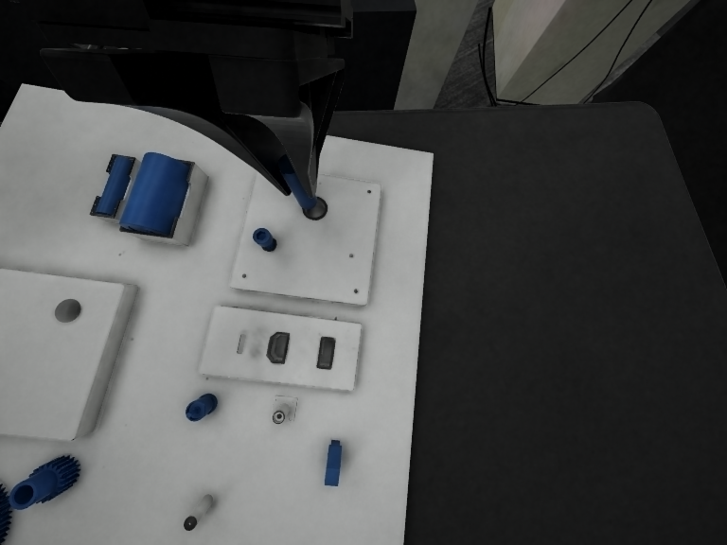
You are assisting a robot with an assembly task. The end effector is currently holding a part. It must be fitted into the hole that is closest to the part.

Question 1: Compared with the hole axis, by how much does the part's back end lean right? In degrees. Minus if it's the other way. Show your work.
Bottom at (308, 200)
30 mm back along its center line: (298, 181)
If it were straight, that would be at (301, 181)
The difference has a component of 3.1 px left
At about 1.39 px/mm, that's 3.1 / 1.39 = 2.2 mm
Its back end leans asin(2.2 / 30) = 4° that way, so its bottom points right
Answer: -4
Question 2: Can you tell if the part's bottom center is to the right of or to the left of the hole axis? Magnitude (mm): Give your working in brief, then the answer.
Bottom at (308, 200), hole at (314, 208)
Gap along the axis ≈ 4.1 mm
Pushed straight in, it lands at (308, 203)
Its miss has a component of 4.5 px left
Scale that way ≈ 1.16 px/mm
Offset = 4.5 / 1.16 = 3.9 mm
Answer: Left, 3.9 mm
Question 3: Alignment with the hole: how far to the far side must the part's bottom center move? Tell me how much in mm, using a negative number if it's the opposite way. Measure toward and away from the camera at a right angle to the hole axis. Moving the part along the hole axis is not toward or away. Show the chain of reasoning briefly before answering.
Bottom at (308, 200), hole at (314, 208)
Gap along the axis ≈ 4.1 mm
Pushed straight in, it lands at (308, 203)
Its miss has a component of 6.2 px to the far side
Scale that way ≈ 1.08 px/mm
Offset = 6.2 / 1.08 = 5.7 mm
Answer: -5.7
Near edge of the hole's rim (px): (317, 217)
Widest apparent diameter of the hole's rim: 20 px
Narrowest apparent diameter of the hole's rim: 18 px
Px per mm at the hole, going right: 1.2
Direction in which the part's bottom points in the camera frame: [-0.01, 0.18, 0.98]
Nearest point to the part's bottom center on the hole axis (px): (314, 205)
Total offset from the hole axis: 7.0 mm
